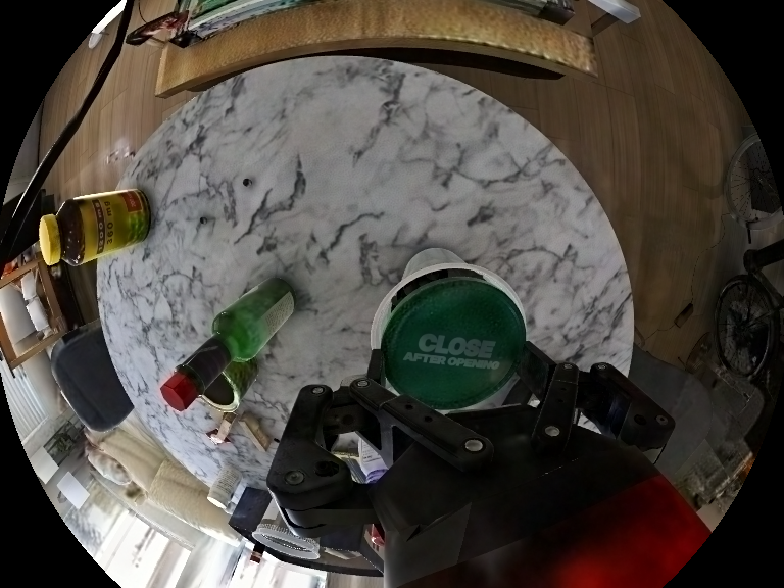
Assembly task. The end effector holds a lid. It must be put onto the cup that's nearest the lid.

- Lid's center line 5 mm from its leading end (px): (456, 352)
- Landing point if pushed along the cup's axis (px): (453, 344)
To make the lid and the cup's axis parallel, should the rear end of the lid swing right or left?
Left
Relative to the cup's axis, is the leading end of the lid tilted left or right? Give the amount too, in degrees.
Left, 4°
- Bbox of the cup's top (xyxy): [370, 265, 526, 402]
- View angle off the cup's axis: 32°
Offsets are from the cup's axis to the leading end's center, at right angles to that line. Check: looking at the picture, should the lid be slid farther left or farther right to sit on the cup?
Farther left
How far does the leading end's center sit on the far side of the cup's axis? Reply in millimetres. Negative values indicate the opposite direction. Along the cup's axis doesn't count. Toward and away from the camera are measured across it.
0.9
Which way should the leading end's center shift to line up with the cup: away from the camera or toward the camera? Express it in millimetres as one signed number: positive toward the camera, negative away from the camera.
0.9
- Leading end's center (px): (454, 348)
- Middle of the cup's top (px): (451, 343)
